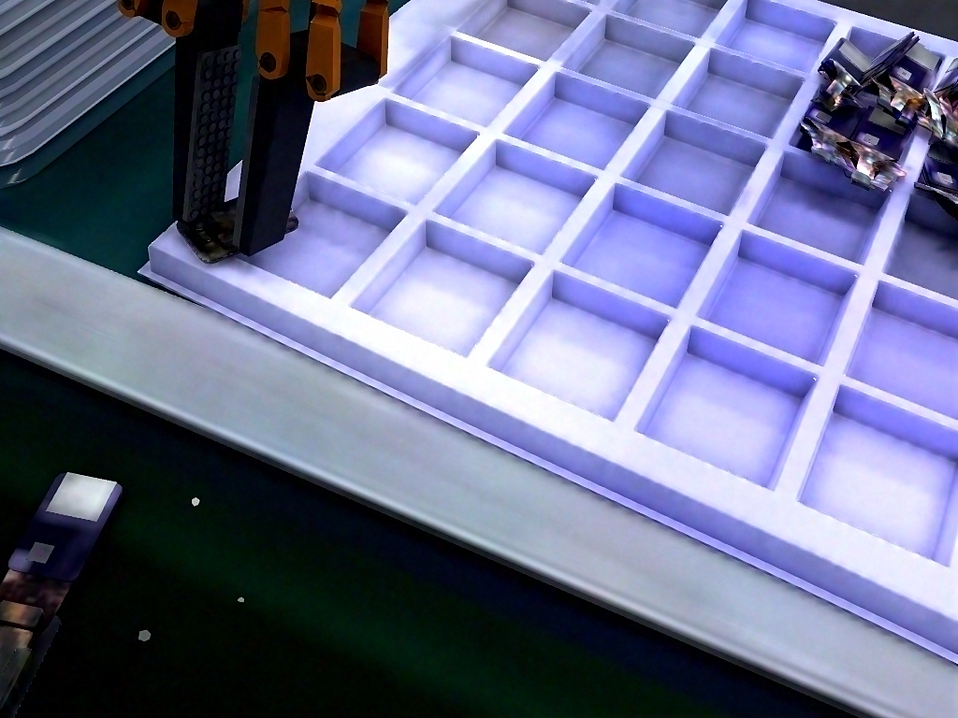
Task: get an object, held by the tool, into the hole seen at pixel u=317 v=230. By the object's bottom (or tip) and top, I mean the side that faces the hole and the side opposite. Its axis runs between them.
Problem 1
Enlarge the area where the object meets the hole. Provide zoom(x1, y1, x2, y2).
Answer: zoom(0, 0, 520, 520)
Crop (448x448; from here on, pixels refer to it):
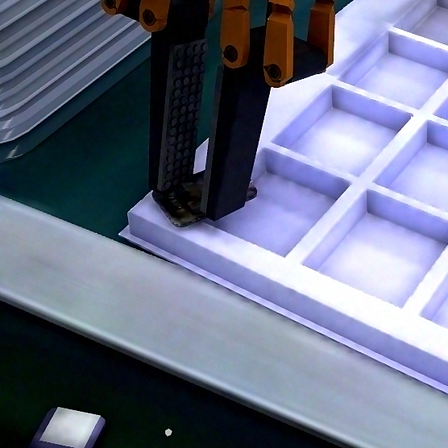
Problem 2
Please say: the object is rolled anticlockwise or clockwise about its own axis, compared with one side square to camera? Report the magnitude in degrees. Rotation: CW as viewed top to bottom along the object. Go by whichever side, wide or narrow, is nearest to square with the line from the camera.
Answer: Anticlockwise, 23°
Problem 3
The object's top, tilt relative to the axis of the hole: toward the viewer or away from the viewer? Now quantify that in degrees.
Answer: Toward, 1°
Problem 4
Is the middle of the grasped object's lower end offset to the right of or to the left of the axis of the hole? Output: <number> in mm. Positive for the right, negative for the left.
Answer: -29
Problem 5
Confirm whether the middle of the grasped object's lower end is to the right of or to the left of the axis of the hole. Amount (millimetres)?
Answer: Left, 29 mm
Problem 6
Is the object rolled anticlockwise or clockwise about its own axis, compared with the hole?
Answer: Clockwise
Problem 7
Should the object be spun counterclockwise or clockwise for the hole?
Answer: Counterclockwise
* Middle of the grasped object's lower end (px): (205, 194)
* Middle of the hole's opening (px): (273, 198)
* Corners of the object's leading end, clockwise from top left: (148, 193), (231, 161), (261, 195), (177, 230)
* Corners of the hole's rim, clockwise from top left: (190, 215), (263, 146), (352, 182), (284, 257)
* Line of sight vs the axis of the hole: 49°
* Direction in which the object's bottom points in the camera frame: [-0.07, 0.65, 0.76]
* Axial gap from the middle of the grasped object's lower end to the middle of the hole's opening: 2 mm
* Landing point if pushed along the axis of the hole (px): (205, 198)
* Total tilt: 1°
